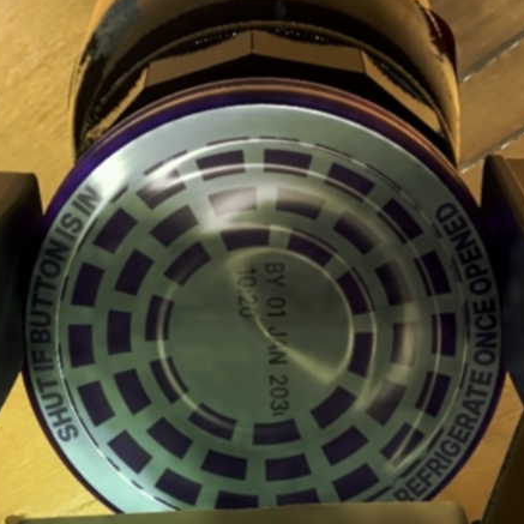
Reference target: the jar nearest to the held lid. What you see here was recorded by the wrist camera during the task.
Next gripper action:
Swing the held lid's back end 20° further from the camera, pivoting on its leading end. Move the held lid 0.9 mm to the right and 3.8 mm nearer to the camera. Then push it straight on.

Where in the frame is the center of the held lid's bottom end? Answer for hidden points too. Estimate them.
(261, 316)

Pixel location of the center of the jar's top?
(266, 237)

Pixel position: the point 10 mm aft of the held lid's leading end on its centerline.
(261, 342)

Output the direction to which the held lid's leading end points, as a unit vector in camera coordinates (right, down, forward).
[0.04, -0.20, 0.98]

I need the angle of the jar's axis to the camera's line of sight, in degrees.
35°

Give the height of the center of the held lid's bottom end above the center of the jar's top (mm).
13.8 mm

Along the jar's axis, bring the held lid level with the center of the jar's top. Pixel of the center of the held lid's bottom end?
(260, 257)

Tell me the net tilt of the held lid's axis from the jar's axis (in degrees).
20°
